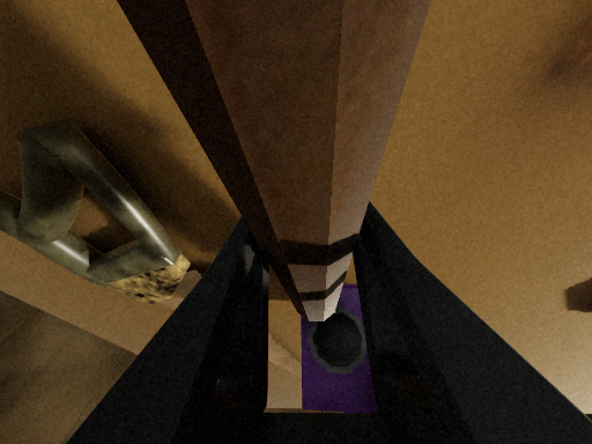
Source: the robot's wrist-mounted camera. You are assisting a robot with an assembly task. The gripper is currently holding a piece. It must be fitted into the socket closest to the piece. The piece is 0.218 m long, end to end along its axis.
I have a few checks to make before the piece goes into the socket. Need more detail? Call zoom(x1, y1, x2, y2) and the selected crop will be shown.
zoom(210, 190, 410, 390)
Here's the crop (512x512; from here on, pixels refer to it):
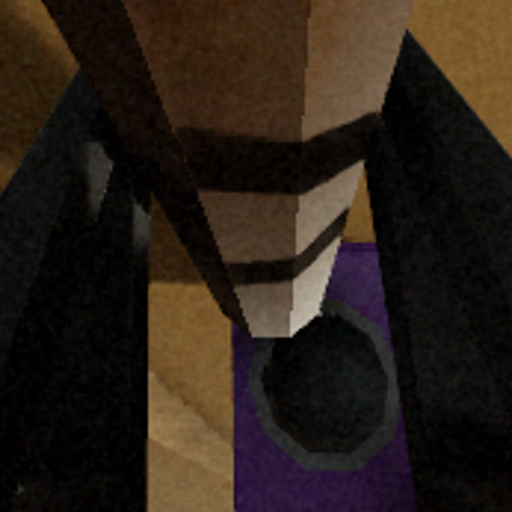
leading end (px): (268, 278)
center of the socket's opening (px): (323, 379)
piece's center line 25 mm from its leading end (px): (266, 257)
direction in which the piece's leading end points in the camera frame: [0.11, 0.57, 0.82]
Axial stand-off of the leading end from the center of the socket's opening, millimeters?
Can't tell exactly when looking along the axis: about 0 to 8 mm. A look from the side would settle it.
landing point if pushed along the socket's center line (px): (269, 280)
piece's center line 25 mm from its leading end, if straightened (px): (260, 269)
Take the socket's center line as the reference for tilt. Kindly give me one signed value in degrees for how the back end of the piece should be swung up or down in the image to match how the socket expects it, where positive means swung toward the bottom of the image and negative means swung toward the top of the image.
+7°
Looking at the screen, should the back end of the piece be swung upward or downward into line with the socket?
downward
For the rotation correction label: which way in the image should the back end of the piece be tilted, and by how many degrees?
Left, 4°
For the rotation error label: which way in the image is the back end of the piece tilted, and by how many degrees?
Right, 4°
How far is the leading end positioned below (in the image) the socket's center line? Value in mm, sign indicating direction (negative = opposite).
-28
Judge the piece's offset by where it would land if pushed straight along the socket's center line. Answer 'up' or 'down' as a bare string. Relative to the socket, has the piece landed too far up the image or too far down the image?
up
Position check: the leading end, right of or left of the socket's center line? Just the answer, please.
left
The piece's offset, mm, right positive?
-15 mm
